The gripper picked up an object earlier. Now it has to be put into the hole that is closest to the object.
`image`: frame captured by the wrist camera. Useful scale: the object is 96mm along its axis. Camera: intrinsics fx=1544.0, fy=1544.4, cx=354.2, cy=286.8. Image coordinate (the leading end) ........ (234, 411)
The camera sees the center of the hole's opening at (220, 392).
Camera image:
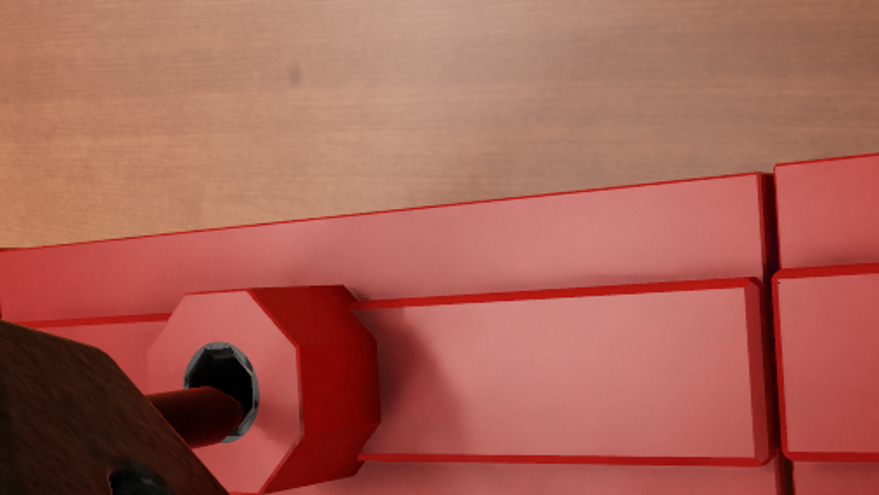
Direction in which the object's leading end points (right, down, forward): [0.38, 0.00, 0.92]
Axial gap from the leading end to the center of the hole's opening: 1.9 mm
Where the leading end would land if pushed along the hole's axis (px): (245, 409)
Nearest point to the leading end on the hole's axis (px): (208, 394)
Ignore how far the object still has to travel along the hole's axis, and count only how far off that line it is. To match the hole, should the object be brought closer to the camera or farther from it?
Farther
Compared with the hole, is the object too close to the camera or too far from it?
Too close
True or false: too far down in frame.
True
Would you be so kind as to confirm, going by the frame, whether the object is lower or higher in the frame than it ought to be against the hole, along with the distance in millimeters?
Lower, 2.2 mm
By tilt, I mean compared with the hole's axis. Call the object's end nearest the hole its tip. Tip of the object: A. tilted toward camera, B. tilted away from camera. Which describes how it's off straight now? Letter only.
B
